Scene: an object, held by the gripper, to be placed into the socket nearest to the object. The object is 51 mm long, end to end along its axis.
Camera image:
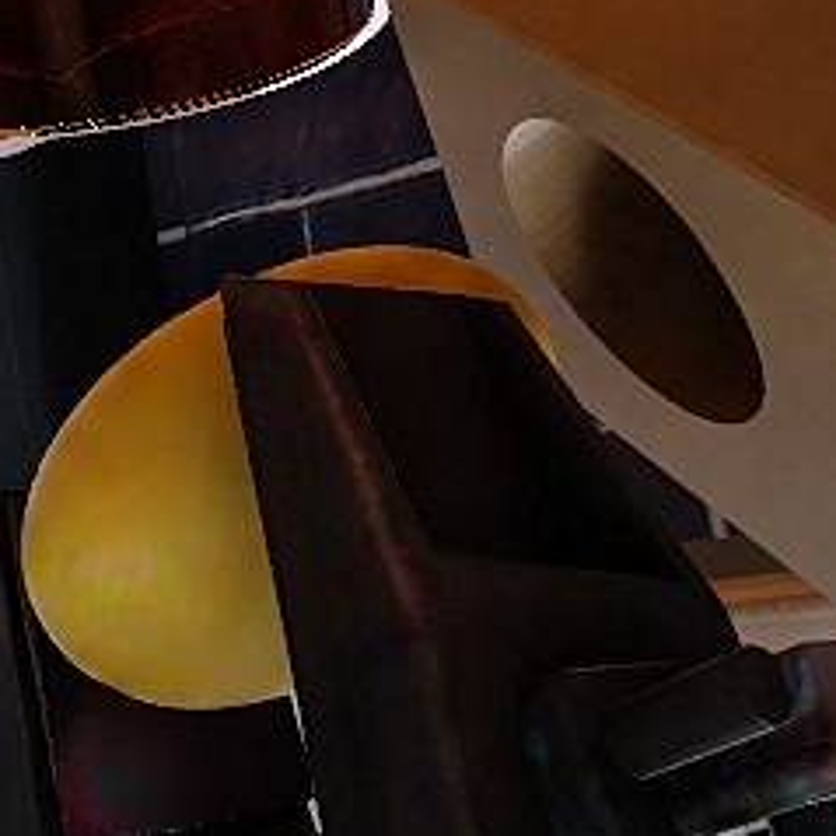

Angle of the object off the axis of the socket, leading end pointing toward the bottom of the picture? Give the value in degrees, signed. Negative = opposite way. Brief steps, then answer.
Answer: Leading end at (528, 318)
50 mm back along its center line: (58, 624)
If it were straight, that would be at (90, 669)
The difference has a component of 54.1 px toward the top of the picture
At about 11.91 px/mm, that's 54.1 / 11.91 = 4.5 mm
Its rear end leans asin(4.5 / 50) = 5° that way, so its leading end points toward the bottom of the picture
So: 5

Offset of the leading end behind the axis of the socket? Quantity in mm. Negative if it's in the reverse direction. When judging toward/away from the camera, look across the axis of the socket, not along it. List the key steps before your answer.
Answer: Leading end at (528, 318), socket at (627, 276)
Gap along the axis ≈ 10.1 mm
Pushed straight in, it lands at (607, 254)
Its miss has a component of 1.7 px away from the viewer
Scale that way ≈ 4.06 px/mm
Offset = 1.7 / 4.06 = 0.4 mm
So: 0.4

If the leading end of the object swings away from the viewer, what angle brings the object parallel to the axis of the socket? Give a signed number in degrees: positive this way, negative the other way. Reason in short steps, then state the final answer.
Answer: If it were straight, the object would be seen about 72° from end-on
It's seen about 68° from end-on
Its rear end leans 72 - 68 = 4° toward the viewer, so its leading end points away from the viewer
So: -4

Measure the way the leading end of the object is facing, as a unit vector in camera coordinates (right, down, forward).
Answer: [0.81, -0.51, 0.29]
